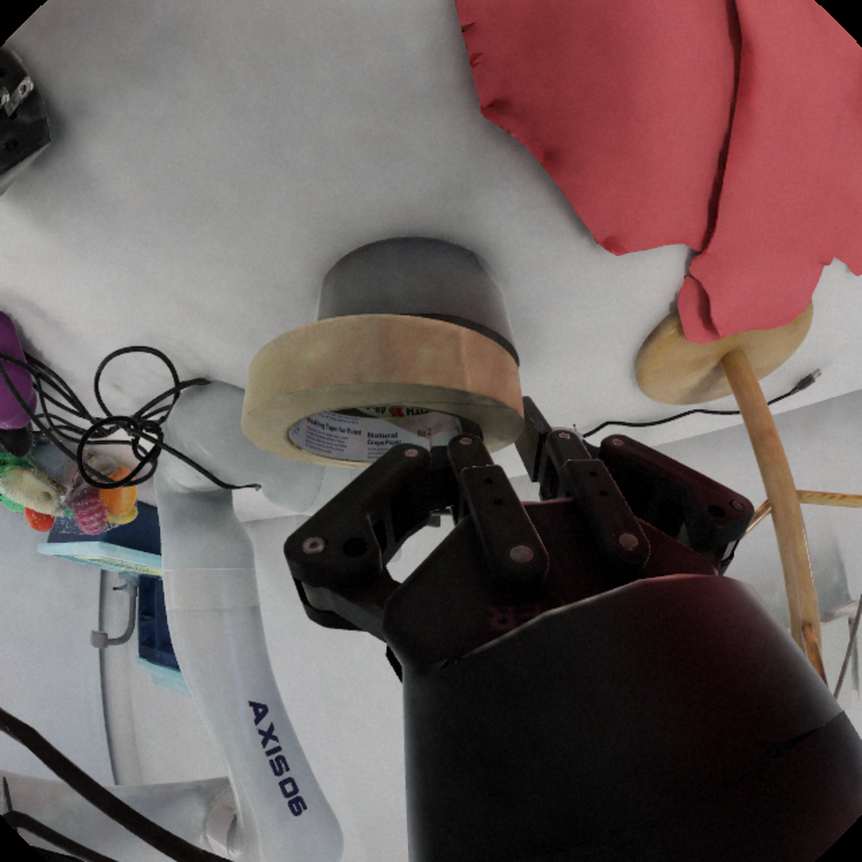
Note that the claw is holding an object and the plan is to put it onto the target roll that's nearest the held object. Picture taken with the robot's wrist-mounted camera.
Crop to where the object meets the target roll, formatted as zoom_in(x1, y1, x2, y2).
zoom_in(50, 0, 580, 530)
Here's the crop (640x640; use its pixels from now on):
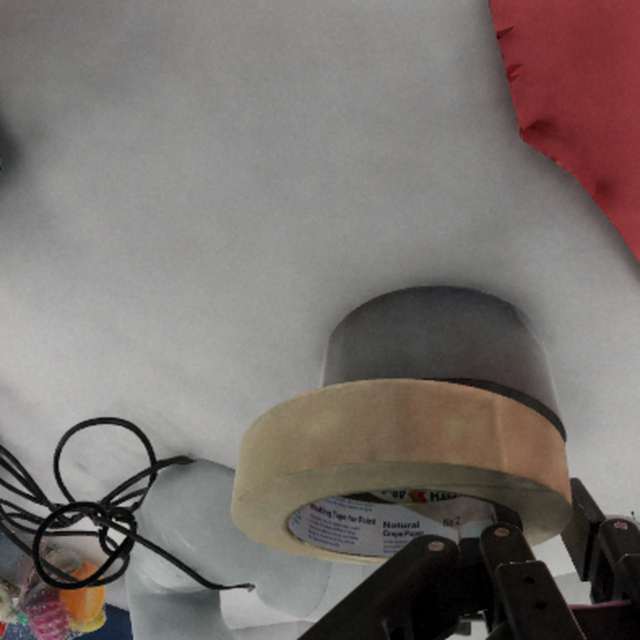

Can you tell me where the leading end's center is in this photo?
[402, 466]

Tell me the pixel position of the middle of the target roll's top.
[439, 464]

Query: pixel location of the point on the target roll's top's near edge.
[442, 376]

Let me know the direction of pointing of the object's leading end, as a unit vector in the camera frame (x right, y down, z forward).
[-0.04, -0.96, 0.29]

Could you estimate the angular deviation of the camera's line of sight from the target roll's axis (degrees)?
57.9

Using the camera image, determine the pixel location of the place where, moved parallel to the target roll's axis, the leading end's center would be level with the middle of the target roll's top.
[402, 444]

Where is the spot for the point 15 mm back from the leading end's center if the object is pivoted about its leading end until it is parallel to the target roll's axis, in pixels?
[402, 503]

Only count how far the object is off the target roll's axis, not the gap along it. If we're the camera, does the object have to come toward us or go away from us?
away from us

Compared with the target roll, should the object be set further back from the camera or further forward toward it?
Further back

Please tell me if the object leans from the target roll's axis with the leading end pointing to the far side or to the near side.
near side

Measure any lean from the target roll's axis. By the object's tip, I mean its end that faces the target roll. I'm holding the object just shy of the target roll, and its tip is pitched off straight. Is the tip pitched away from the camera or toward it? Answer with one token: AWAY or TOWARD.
TOWARD
